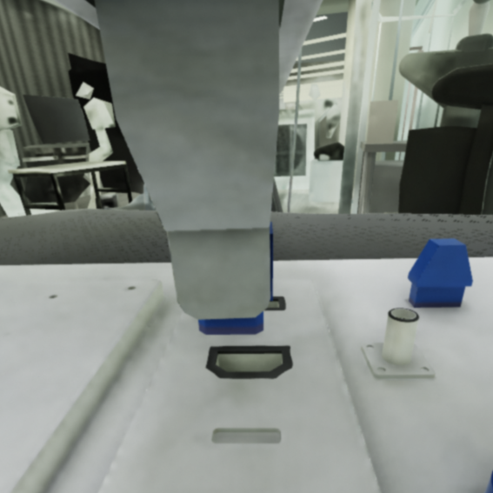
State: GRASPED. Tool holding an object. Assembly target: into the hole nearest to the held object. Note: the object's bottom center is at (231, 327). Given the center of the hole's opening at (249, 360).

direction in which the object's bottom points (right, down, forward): [0.02, 0.90, 0.44]
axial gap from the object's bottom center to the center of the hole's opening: 11 mm
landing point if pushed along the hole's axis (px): (234, 361)
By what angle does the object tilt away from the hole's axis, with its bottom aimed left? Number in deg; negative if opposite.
+1
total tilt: 1°
